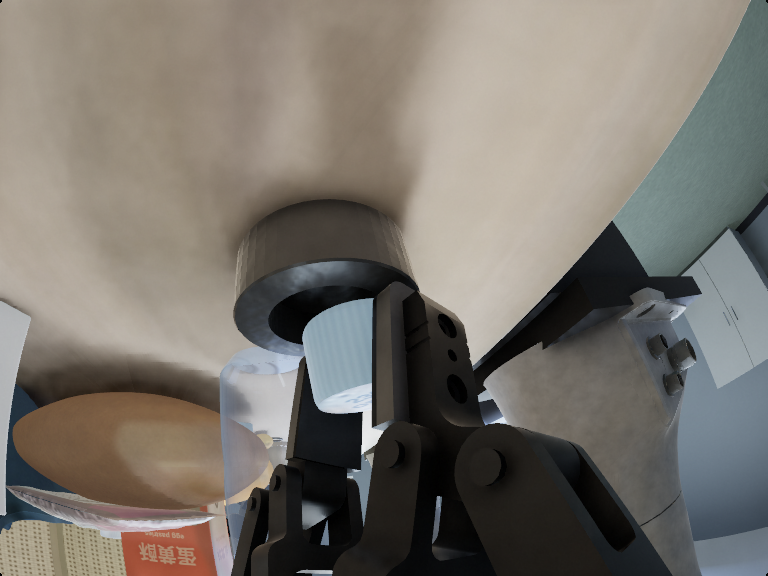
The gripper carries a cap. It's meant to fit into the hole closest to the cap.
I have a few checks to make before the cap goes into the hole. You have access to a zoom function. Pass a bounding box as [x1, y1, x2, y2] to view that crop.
[200, 180, 480, 460]
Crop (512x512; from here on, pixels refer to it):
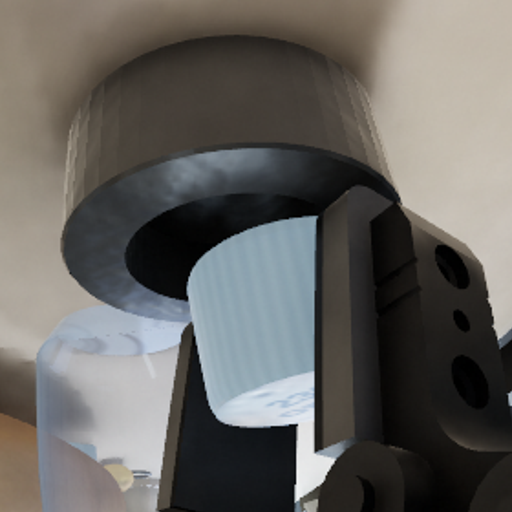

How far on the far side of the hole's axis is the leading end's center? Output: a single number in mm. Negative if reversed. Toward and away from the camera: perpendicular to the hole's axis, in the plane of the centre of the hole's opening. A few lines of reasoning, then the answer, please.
Leading end at [288, 270], hole at [235, 256]
Gap along the axis ≈ 3.0 mm
Pushed straight in, it lands at [286, 254]
Its miss has a component of 4.8 px away from the camera
Scale that way ≈ 2.87 px/mm
Offset = 4.8 / 2.87 = 1.7 mm
Answer: 1.7

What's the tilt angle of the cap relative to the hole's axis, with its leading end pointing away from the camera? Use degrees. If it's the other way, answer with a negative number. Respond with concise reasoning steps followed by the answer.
If it were straight, the cap would be seen about 63° from end-on
It's seen about 64° from end-on
Its back end leans 64 - 63 = 1° away from the camera, so its leading end points toward the camera
Answer: -1

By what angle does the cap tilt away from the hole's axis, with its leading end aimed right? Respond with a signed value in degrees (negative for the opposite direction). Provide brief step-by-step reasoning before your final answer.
Leading end at [288, 270]
10 mm back along its center line: [301, 325]
If it were straight, that would be at [298, 325]
The difference has a component of 2.8 px right
At about 6.33 px/mm, that's 2.8 / 6.33 = 0.4 mm
Its back end leans asin(0.4 / 10) = 2° that way, so its leading end points left
Answer: -2
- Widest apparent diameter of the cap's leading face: 206 px
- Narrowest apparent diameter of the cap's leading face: 91 px
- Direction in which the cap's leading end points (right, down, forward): [-0.23, -0.82, 0.52]
